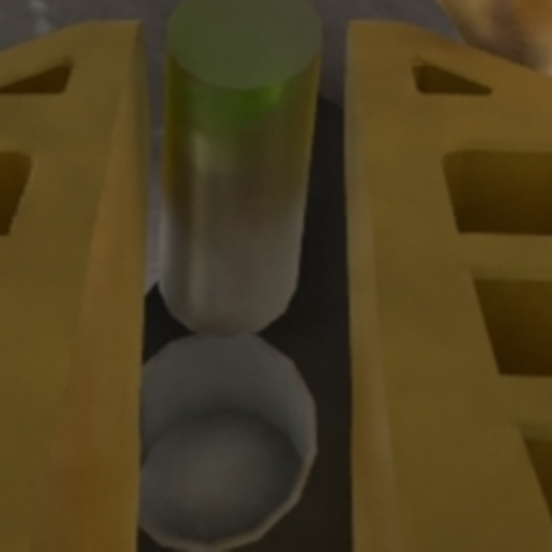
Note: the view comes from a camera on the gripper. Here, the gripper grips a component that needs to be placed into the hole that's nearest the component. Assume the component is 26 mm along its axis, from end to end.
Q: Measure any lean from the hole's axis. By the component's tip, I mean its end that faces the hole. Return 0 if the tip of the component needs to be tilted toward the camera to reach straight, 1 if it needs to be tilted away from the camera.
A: 1
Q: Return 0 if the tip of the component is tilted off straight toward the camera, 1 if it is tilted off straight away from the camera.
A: 0
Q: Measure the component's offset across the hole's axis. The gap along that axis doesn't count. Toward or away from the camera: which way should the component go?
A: Toward the camera
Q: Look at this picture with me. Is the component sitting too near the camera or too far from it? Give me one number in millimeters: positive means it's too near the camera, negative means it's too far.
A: -7.2 mm
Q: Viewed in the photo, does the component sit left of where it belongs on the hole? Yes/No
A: No
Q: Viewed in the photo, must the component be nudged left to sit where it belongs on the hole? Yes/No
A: Yes
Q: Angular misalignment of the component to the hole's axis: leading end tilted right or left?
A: Left
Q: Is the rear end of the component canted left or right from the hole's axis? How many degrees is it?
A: Right, 6 degrees
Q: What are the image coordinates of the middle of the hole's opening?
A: (212, 434)
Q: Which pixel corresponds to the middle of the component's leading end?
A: (227, 274)
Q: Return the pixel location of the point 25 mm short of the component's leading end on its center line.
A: (240, 45)
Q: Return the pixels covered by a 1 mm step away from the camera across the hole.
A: 12.4
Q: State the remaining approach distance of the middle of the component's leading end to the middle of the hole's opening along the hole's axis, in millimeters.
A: 11.1 mm
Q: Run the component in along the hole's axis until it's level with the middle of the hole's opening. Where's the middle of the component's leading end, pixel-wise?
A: (234, 345)
